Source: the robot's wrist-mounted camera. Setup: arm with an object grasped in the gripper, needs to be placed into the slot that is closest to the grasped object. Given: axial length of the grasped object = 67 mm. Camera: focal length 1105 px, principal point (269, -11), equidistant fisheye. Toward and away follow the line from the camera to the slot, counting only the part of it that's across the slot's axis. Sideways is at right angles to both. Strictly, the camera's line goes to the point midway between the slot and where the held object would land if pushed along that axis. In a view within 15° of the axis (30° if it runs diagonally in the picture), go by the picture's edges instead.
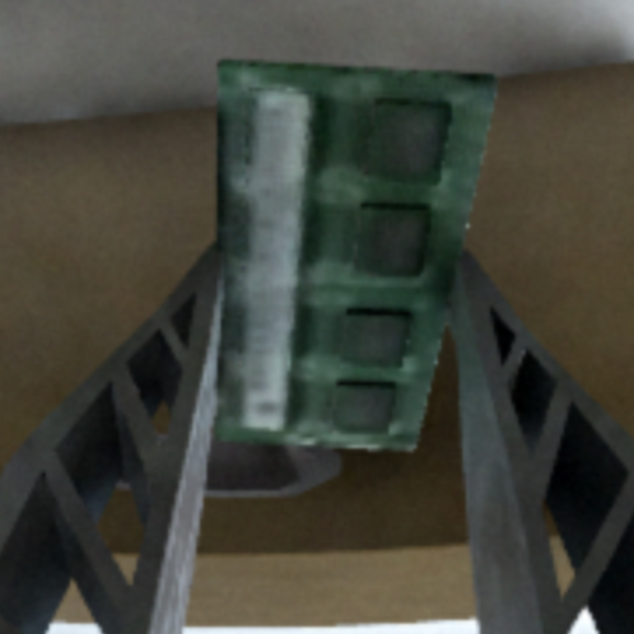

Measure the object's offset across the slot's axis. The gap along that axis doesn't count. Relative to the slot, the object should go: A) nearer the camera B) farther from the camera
B
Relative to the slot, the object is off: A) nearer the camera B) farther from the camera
A
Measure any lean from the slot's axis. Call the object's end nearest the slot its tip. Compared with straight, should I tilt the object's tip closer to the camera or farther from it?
Farther from the camera.
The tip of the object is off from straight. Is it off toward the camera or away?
toward
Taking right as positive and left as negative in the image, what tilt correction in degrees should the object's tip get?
16.0°
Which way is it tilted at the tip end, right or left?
left
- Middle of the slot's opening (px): (208, 464)
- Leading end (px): (314, 444)
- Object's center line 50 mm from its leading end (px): (346, 191)
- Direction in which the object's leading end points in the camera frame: [-0.04, 0.84, 0.54]
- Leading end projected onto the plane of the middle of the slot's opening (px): (329, 480)
